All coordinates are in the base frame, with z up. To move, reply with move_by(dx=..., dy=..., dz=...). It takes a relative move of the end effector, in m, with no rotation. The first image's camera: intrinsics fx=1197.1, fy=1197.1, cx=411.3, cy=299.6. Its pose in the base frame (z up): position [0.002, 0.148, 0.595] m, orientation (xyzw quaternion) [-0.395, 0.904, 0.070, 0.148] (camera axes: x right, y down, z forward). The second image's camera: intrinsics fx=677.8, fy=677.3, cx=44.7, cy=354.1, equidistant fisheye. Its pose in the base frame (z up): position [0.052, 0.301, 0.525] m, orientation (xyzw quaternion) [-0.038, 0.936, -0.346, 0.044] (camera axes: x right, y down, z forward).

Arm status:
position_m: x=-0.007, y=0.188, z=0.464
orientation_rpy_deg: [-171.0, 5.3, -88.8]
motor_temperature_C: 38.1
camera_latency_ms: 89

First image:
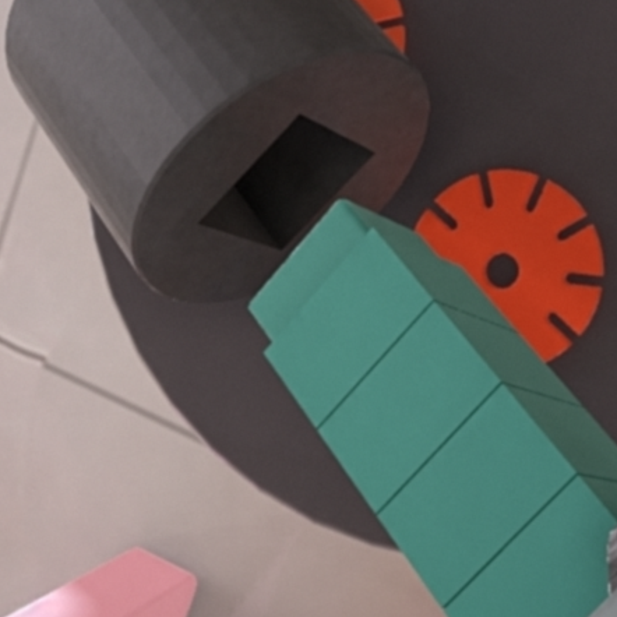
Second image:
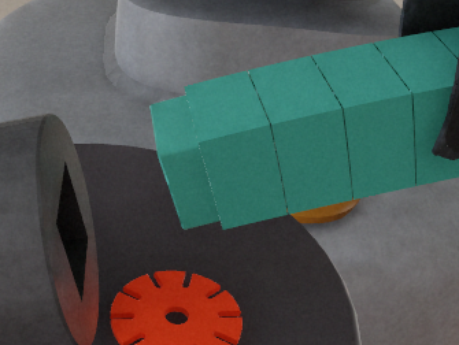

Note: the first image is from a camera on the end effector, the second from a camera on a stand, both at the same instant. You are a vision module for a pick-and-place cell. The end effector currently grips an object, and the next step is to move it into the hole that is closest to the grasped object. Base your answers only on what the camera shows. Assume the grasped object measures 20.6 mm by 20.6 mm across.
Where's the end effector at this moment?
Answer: x=-0.007, y=0.188, z=0.464

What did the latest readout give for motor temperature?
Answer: 38.1 C
